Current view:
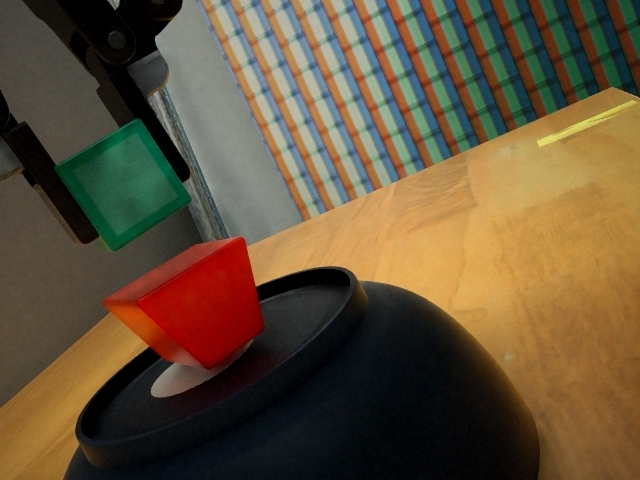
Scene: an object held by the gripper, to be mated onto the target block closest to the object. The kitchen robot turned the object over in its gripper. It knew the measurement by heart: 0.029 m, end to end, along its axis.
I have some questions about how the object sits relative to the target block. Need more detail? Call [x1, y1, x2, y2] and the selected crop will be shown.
[40, 130, 300, 390]
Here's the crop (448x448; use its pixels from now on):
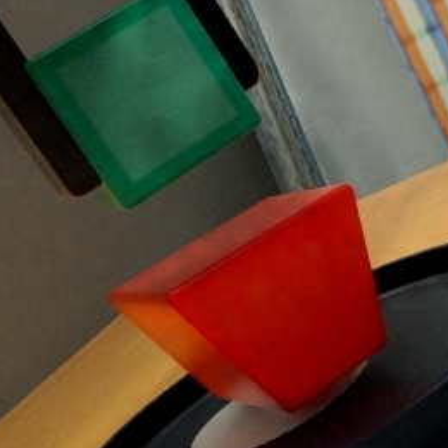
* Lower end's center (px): [183, 167]
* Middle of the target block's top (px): [224, 238]
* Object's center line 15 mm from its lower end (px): [135, 97]
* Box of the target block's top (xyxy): [103, 179, 351, 295]
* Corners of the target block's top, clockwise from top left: [103, 294], [269, 195], [351, 179], [165, 295]
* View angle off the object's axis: 85 deg
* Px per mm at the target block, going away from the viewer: 0.8
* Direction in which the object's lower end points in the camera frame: [0.50, 0.83, 0.25]
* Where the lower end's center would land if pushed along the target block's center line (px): [225, 241]
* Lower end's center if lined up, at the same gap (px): [182, 165]

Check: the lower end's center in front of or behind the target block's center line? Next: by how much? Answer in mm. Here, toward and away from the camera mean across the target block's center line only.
Can't tell exactly from this view: somewhere between 11.0 mm in front and 1.0 mm in front. A closer look or another angle would help.

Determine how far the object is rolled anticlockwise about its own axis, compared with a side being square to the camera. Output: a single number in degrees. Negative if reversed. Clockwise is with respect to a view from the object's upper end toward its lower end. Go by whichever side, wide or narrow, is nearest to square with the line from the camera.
+10

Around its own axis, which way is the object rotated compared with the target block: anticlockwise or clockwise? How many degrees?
Clockwise, 9 deg

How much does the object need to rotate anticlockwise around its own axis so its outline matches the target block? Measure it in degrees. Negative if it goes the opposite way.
+9
